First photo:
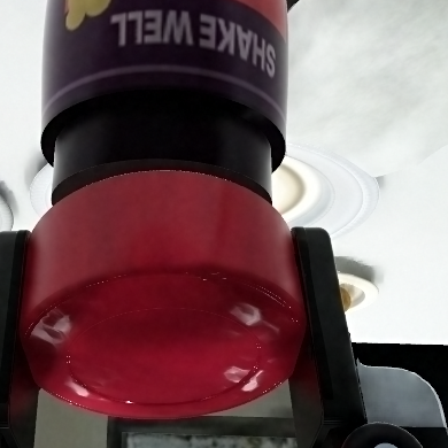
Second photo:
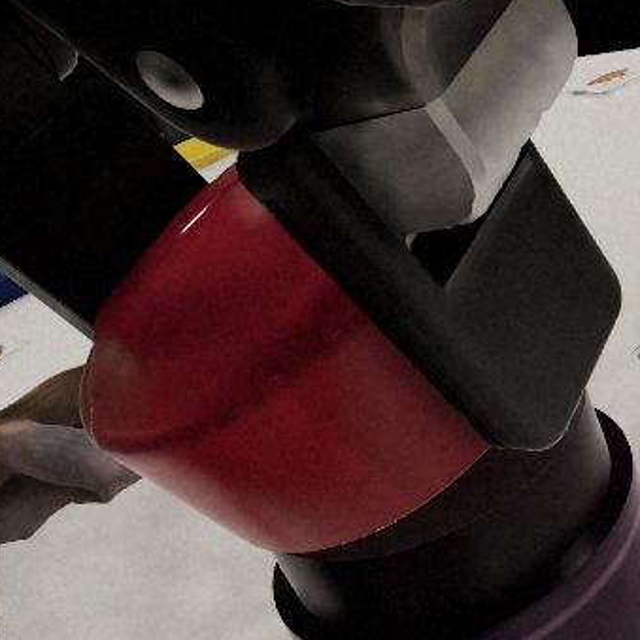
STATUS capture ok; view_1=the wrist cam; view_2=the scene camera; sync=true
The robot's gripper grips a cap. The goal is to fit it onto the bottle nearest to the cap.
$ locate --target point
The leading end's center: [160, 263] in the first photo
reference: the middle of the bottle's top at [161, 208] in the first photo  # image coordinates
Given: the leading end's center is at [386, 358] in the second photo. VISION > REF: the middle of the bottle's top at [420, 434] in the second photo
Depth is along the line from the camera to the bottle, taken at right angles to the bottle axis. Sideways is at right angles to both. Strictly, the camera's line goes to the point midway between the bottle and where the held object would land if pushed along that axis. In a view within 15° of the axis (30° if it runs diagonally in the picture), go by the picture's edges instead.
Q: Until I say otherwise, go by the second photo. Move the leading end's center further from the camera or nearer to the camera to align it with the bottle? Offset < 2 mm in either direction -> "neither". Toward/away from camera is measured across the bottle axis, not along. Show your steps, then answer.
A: The second photo: leading end at [386, 358], bottle at [420, 434]
The first photo: leading end at [160, 263], bottle at [161, 208]
Let g be the gap along the axis, d the offset away from the second photo's camera, and s the offset to the right in the second photo
s ≈ 0.2 mm
In the second photo it looks 9.6 mm out along the axis: 0.87 g + 0.49 d = 9.6
In the first photo it looks 0.0 mm across the axis (right is positive): 0.82 d - 0.58 s = 0.0
Solving: g = 11.0 mm, d = 0.1 mm
Answer: neither

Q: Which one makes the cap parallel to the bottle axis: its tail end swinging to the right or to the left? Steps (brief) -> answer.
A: Leading end at [386, 358]
20 mm back along its center line: [264, 241]
If it were straight, that would be at [313, 201]
The difference has a component of 60.9 px to the left
At about 10.04 px/mm, that's 60.9 / 10.04 = 6.1 mm
Its tail end leans asin(6.1 / 20) = 18° that way, so its leading end points to the right
Answer: Right

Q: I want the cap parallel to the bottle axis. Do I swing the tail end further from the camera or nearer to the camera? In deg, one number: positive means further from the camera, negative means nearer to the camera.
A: 9
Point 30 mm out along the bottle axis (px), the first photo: [157, 364]
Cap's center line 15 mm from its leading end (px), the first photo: [163, 331]
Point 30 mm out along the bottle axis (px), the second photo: [315, 210]
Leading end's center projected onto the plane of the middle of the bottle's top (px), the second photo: [421, 432]
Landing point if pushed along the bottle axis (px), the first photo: [161, 208]
